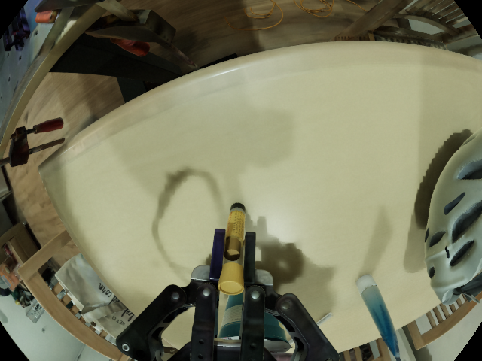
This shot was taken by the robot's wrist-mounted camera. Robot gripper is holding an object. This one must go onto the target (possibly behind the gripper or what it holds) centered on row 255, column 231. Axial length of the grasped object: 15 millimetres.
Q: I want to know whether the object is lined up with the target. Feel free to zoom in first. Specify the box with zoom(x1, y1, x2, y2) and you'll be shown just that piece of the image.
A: zoom(180, 210, 280, 310)
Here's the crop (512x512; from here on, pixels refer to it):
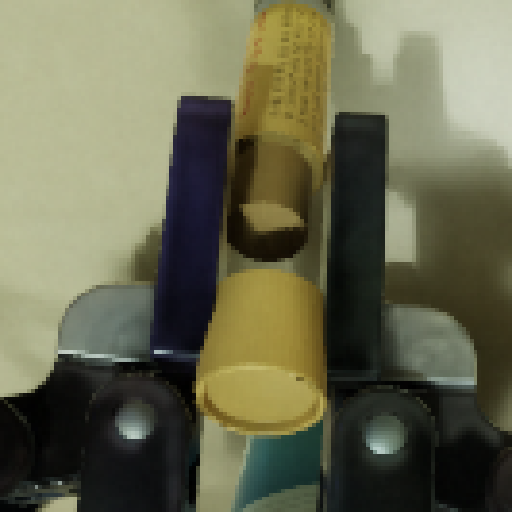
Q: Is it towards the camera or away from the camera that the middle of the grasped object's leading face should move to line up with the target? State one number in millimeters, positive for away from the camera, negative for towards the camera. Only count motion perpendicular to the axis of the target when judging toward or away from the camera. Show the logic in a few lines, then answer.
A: Leading end at (268, 306), target at (265, 232)
Gap along the axis ≈ 13.4 mm
Pushed straight on, it lands at (276, 235)
Its miss has a component of 0.9 px away from the camera
Scale that way ≈ 5.11 px/mm
Offset = 0.9 / 5.11 = 0.2 mm
Answer: -0.2
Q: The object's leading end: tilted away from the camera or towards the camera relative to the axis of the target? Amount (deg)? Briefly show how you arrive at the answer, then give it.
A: If it were straight, the object would be seen about 49° from end-on
It's seen about 50° from end-on
Its rear end leans 50 - 49 = 1° away from the camera, so its leading end points towards the camera
Answer: 1 degree towards
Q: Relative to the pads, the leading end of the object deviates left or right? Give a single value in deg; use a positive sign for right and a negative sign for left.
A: 0
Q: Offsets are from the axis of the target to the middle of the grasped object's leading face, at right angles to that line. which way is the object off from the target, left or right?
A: right
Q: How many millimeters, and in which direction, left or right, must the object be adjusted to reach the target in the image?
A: 1.6 mm, left
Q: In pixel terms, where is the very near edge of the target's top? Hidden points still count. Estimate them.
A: (268, 202)
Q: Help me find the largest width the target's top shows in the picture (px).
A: 85
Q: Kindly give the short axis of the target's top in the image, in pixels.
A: 59
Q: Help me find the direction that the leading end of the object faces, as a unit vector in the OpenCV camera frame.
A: [0.03, -0.40, 0.92]
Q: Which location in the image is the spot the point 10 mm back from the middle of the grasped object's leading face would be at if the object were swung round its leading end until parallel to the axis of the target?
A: (261, 367)
